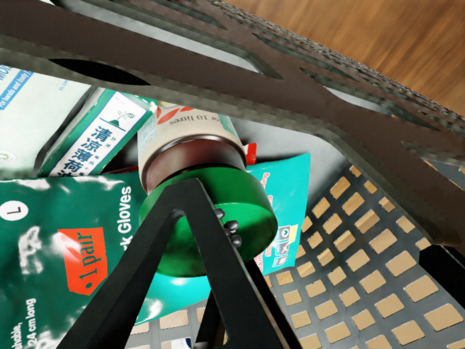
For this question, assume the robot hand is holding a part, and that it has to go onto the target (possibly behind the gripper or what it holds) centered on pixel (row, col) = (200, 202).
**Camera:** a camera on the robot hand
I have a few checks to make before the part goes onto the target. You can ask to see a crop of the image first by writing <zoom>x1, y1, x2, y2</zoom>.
<zoom>110, 110, 300, 300</zoom>
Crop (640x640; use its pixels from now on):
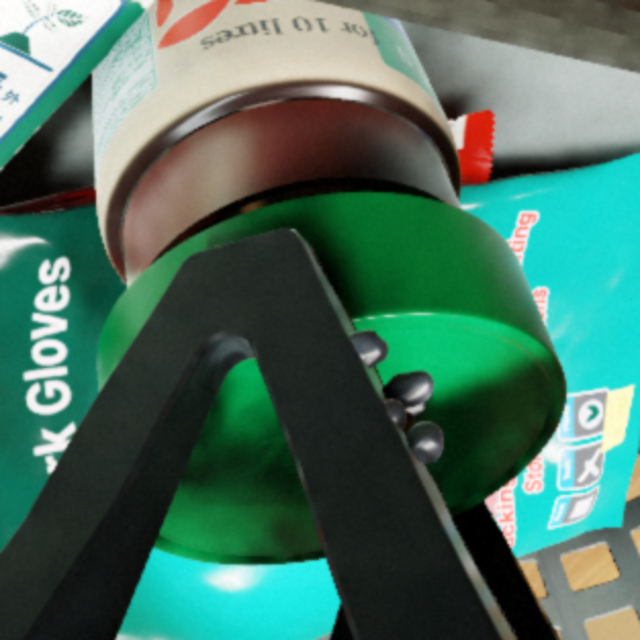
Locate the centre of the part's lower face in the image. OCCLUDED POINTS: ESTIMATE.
(322, 344)
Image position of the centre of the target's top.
(313, 305)
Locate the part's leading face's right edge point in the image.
(525, 294)
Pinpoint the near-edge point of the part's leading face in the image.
(286, 199)
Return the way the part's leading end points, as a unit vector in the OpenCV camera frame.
[-0.25, -0.71, 0.66]
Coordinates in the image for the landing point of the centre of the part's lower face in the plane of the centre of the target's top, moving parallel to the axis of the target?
(309, 293)
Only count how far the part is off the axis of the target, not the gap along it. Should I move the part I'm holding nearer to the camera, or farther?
I should move it farther.
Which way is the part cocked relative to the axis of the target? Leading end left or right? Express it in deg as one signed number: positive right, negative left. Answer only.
+1
